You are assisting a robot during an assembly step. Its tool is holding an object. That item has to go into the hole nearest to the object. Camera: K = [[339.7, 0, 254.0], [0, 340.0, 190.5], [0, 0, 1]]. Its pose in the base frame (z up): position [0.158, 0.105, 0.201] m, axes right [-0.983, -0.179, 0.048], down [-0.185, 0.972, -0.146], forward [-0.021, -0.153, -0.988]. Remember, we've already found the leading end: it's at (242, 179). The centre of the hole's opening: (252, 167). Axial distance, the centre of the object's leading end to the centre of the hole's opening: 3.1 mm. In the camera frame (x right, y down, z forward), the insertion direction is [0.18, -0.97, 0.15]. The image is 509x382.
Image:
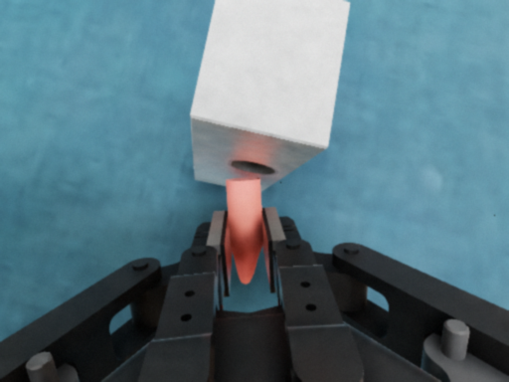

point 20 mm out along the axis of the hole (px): (243, 216)
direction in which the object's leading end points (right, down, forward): [-0.05, -0.99, -0.12]
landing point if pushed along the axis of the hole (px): (244, 172)
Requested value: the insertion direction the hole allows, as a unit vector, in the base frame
[0.00, -1.00, 0.00]
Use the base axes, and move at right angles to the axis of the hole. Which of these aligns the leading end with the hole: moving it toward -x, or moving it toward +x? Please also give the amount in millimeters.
-x, 3 mm
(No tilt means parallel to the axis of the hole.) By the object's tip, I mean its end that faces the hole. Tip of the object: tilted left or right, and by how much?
Left by 13.5°
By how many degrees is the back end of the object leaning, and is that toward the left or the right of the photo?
13.5°, toward the right.
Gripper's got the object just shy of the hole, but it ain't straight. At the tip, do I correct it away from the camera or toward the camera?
Away
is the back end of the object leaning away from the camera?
yes
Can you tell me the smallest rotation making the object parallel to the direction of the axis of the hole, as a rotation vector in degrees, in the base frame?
[16, 0, -14]
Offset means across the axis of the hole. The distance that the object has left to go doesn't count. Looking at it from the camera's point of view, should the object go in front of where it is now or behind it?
front
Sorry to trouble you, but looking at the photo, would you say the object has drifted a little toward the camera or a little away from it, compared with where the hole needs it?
away
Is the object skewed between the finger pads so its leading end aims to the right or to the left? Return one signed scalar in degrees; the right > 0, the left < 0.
1.1
